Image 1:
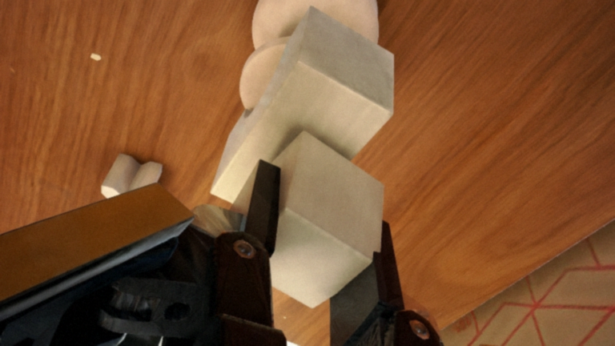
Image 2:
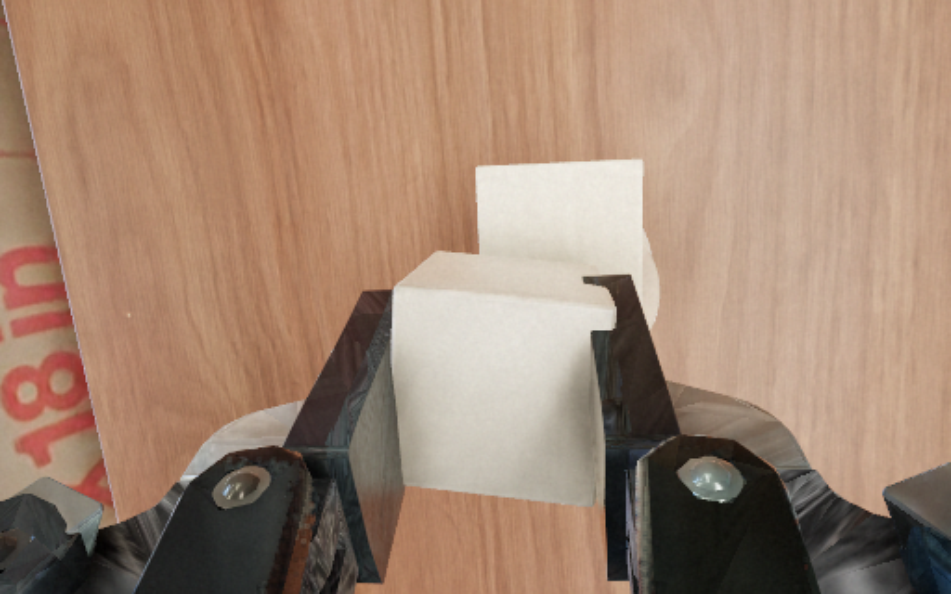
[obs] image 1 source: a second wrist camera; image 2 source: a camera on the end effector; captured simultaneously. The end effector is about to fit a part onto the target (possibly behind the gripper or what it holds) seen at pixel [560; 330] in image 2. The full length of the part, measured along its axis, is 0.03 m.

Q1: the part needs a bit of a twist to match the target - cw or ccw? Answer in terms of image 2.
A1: ccw
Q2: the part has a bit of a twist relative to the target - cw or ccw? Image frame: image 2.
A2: cw
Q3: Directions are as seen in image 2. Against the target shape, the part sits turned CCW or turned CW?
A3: CW
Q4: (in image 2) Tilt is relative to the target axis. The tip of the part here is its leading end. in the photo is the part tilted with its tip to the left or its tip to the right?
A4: left
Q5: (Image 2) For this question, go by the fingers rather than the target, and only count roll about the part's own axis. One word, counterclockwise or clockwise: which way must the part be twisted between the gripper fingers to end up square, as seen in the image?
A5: counterclockwise
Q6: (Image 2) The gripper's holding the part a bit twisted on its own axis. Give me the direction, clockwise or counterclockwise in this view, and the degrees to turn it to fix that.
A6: Counterclockwise, 8°
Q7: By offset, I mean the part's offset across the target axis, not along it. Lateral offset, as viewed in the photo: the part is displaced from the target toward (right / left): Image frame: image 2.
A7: Left
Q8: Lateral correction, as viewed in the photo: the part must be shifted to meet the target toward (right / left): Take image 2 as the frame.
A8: Right
